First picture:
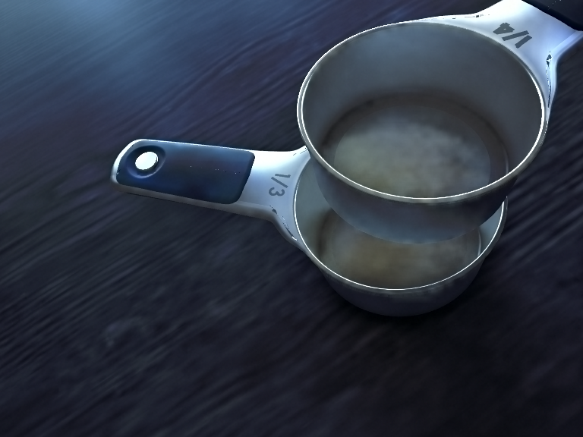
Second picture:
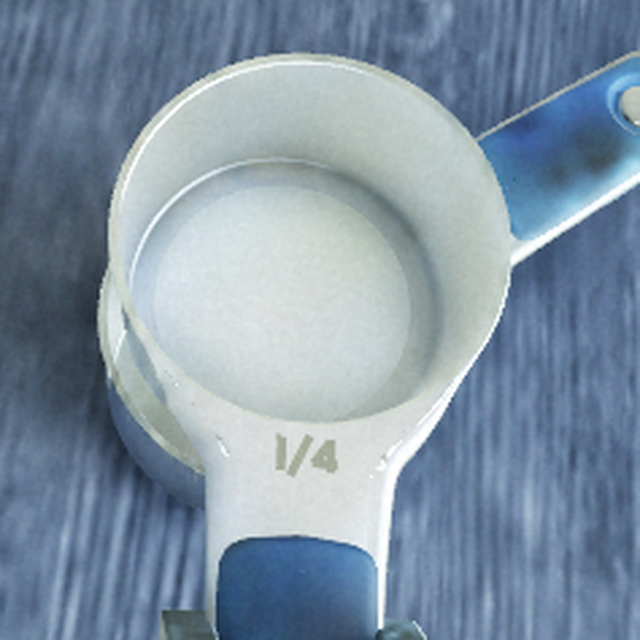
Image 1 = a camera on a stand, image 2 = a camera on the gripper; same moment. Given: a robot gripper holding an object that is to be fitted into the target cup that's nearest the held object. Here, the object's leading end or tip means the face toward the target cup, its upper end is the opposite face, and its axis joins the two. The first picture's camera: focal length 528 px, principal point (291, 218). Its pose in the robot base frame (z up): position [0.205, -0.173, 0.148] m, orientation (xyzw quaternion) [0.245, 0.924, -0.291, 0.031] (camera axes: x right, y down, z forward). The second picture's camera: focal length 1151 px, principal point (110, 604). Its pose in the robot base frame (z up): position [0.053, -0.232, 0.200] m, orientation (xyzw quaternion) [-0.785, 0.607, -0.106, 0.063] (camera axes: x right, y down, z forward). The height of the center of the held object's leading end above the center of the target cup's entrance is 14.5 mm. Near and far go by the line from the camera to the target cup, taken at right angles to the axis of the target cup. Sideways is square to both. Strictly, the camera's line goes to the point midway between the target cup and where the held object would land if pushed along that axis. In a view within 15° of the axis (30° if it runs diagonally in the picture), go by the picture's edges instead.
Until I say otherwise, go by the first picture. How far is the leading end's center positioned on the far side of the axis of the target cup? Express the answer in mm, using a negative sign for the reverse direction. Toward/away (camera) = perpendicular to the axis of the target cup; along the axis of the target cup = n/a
1
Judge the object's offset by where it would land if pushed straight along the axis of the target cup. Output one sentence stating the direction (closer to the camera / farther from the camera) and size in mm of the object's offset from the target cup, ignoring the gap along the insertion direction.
The object is 1 mm farther from the camera.
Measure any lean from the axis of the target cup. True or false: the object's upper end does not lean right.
false
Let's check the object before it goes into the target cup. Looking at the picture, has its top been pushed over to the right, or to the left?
Right
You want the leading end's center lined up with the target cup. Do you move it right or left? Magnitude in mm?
Left, 5 mm
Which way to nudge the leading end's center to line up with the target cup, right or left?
Left
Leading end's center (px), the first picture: (410, 163)
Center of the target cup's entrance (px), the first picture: (394, 195)
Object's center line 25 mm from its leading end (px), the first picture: (418, 100)
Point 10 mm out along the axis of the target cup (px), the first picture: (393, 176)
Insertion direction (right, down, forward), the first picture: [0.20, 0.52, 0.83]
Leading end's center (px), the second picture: (281, 306)
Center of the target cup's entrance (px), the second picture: (277, 323)
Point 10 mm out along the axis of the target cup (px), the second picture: (291, 297)
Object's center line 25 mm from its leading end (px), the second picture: (311, 236)
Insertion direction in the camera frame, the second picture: [-0.09, 0.23, 0.97]
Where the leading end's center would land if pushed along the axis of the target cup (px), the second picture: (263, 344)
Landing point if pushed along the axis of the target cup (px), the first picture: (411, 191)
